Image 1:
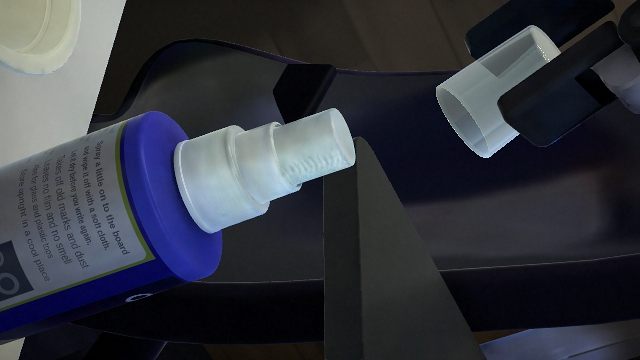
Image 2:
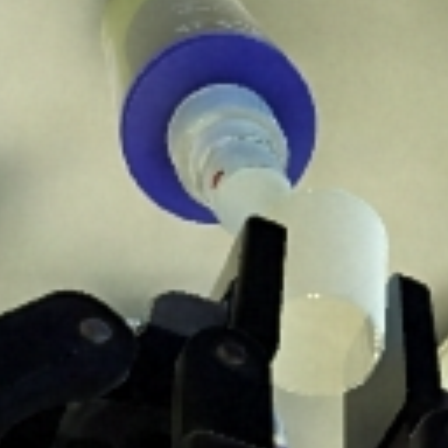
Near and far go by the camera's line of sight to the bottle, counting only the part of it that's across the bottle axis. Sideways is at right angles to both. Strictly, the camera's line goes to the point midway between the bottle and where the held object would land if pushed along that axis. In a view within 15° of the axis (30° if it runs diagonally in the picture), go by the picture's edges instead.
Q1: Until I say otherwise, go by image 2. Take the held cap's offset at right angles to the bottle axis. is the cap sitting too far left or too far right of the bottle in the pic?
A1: too far right
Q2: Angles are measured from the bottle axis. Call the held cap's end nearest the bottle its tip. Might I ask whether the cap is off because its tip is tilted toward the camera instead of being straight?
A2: Yes
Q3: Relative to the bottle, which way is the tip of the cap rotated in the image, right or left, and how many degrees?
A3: Right, 17 degrees
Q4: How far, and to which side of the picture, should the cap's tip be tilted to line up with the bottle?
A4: 17° to the left
